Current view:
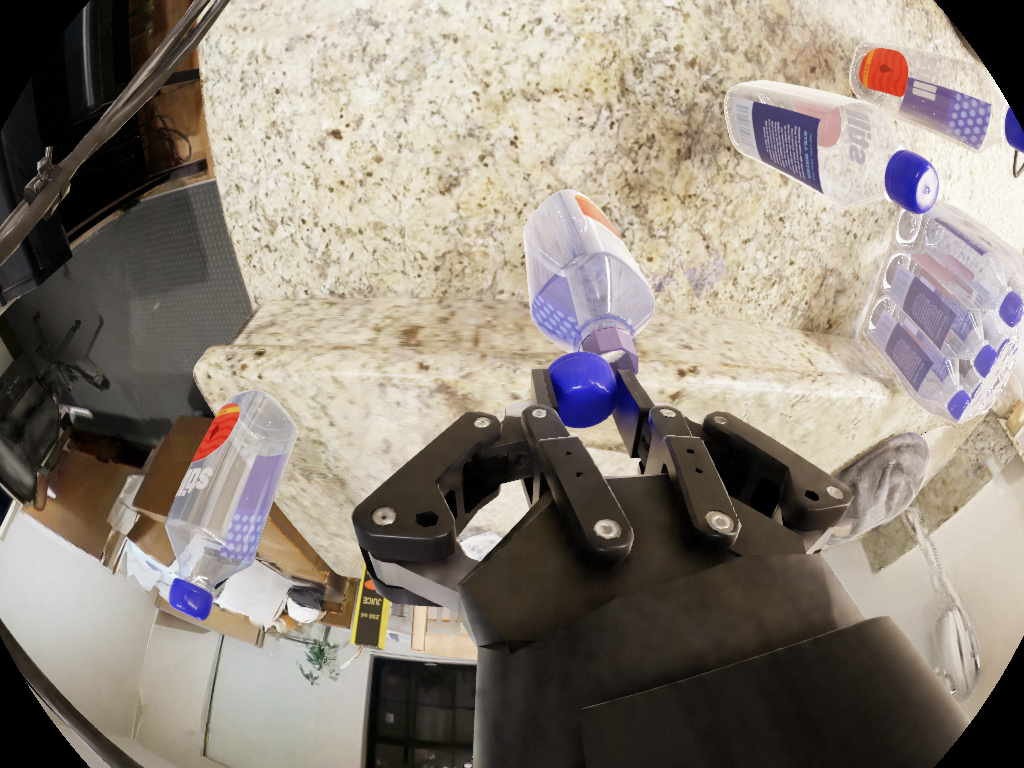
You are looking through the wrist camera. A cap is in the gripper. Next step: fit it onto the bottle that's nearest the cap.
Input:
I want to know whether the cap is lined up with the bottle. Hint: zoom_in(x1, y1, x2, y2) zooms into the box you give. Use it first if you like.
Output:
zoom_in(490, 310, 710, 530)
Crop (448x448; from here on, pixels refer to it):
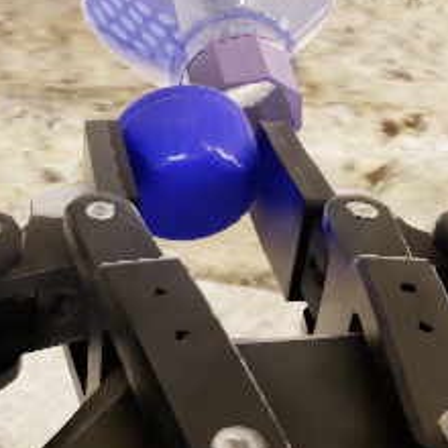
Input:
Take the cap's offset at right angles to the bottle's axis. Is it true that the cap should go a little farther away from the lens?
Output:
Yes
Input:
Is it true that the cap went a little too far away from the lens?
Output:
No
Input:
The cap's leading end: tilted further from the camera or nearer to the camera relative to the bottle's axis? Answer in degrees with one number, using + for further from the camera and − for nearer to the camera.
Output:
0
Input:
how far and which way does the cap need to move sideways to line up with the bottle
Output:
16.7 mm right
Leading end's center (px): [178, 135]
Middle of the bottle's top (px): [250, 121]
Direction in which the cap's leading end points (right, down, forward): [-0.01, -0.69, 0.72]
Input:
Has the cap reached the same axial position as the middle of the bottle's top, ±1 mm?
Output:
No
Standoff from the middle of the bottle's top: 4.9 mm
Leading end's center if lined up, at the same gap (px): [254, 135]
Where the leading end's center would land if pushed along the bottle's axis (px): [175, 120]
